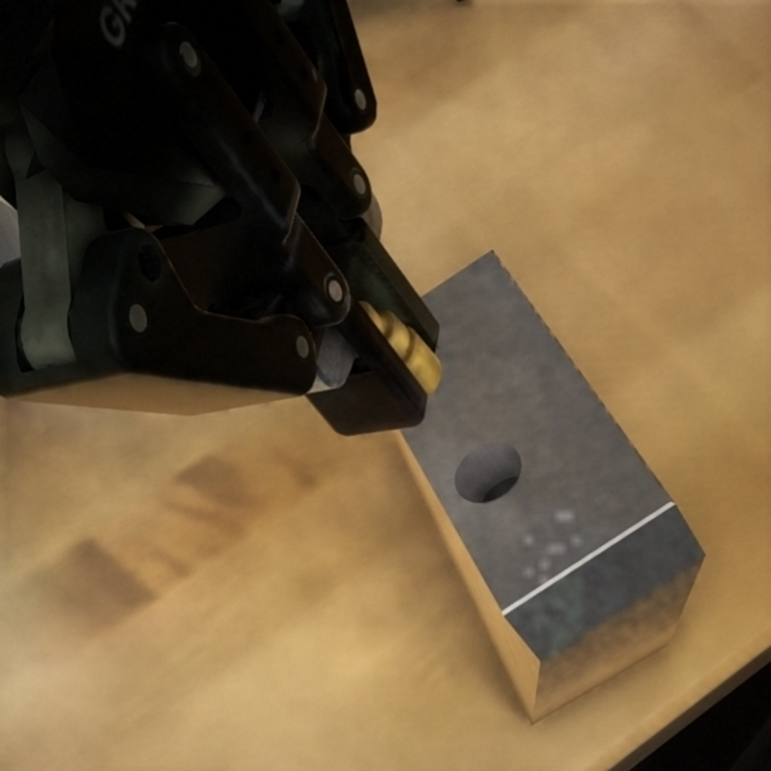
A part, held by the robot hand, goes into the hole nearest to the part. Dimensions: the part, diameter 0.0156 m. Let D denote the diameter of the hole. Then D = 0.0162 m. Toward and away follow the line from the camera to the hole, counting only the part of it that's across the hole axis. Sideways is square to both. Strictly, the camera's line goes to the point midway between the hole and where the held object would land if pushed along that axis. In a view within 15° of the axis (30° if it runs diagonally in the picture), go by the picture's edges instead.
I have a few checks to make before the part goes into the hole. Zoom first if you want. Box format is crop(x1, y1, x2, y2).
crop(350, 280, 600, 530)
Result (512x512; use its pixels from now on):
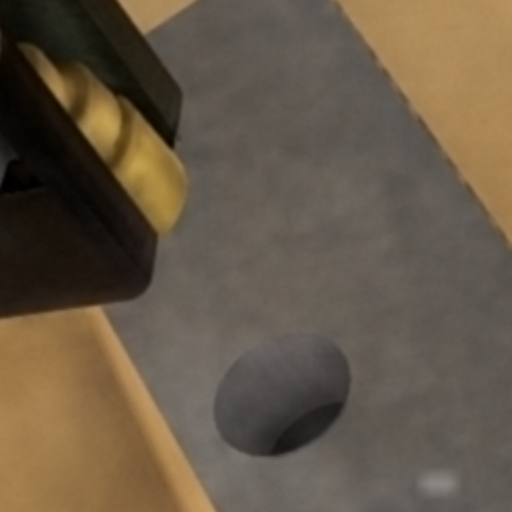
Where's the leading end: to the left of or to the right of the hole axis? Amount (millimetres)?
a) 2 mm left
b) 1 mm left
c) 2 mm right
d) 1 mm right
a
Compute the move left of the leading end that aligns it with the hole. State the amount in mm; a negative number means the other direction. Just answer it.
-2
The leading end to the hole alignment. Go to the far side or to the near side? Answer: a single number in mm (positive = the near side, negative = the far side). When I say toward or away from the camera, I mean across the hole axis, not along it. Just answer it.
4
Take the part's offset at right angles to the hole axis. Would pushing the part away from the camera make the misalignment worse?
Yes
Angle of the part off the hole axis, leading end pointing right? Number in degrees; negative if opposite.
3
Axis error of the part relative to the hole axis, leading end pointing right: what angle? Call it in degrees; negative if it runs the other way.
3
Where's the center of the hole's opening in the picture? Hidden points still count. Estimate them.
[281, 393]
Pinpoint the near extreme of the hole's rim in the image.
[315, 440]
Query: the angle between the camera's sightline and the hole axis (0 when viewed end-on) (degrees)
41
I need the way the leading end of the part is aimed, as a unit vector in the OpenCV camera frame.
[0.49, 0.55, 0.67]
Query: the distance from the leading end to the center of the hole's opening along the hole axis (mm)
34
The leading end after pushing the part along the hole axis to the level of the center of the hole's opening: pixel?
[250, 382]
